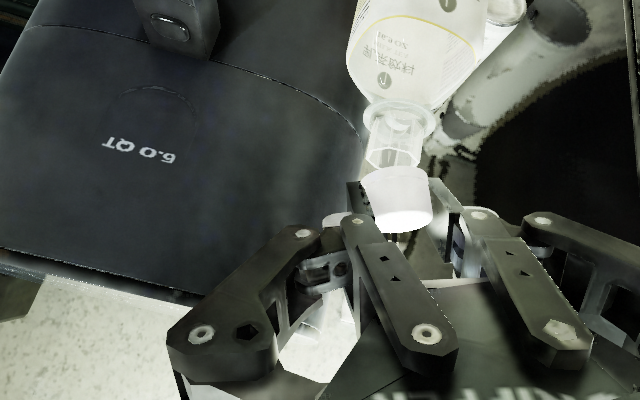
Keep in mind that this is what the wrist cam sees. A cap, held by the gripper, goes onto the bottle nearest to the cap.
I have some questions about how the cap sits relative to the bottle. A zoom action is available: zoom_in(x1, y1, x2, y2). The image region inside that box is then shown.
zoom_in(350, 110, 480, 240)
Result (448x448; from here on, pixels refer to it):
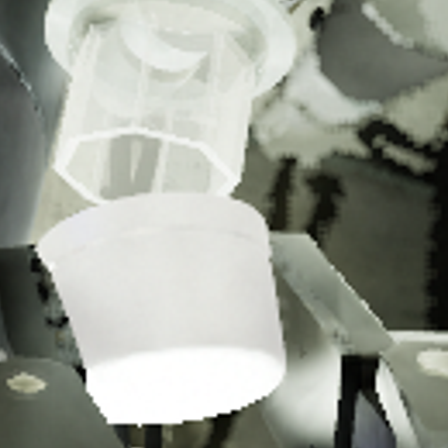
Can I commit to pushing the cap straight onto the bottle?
No. Tilt the cap's rear end 15 deg to the left, pivoting on its leading end. Shift the cap 2.0 mm to the left and 2.1 mm nearer to the camera. Then guide it straight on.
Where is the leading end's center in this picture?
[148, 244]
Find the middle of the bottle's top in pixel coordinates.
[144, 174]
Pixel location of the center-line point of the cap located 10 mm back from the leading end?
[158, 317]
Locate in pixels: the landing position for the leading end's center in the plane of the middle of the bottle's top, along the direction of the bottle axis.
[158, 184]
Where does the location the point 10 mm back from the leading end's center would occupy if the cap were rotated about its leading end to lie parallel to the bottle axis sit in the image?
[136, 316]
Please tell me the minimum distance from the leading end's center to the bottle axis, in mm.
2.9 mm
